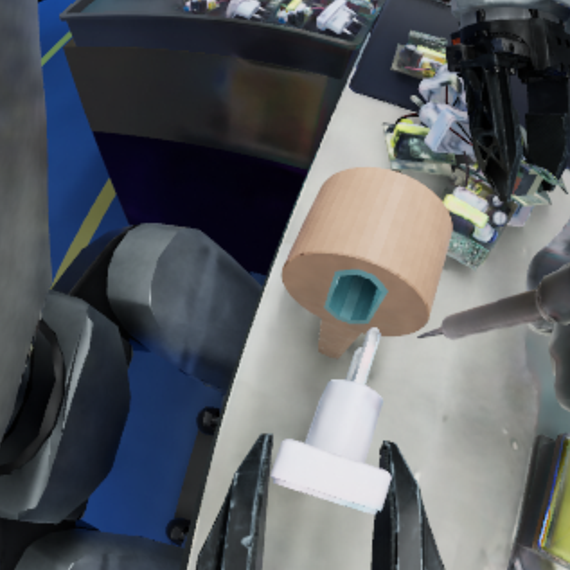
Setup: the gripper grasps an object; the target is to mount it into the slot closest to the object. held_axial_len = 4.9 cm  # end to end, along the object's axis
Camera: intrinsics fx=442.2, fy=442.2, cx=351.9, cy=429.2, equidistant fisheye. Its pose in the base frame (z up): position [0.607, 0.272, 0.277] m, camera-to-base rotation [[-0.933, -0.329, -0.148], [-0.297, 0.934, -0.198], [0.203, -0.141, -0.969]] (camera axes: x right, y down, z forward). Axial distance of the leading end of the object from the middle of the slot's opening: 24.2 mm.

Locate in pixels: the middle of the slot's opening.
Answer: [353, 299]
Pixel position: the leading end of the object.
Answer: [368, 339]
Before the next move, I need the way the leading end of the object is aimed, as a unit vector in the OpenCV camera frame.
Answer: [0.30, -0.94, 0.17]
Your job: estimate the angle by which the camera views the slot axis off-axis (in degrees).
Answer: 62.5°
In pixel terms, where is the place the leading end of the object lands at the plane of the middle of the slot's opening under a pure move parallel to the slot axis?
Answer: [389, 274]
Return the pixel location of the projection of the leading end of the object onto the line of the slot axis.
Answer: [333, 357]
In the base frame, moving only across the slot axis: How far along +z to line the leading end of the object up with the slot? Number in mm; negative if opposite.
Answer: -26
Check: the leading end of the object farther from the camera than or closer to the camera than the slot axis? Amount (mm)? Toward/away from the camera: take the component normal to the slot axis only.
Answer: closer, 25 mm
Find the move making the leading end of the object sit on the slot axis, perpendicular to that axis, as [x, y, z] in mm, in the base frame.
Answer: [6.8, 0.0, -25.8]
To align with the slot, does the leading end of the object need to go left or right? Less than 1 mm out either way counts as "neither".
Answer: left
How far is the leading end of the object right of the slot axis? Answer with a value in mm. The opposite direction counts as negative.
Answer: +9
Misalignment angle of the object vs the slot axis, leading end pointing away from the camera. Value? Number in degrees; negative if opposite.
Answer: -1.7
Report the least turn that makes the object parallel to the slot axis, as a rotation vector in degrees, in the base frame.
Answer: [2, 0, 0]
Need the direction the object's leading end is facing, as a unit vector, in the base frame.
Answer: [0.01, -1.00, 0.03]
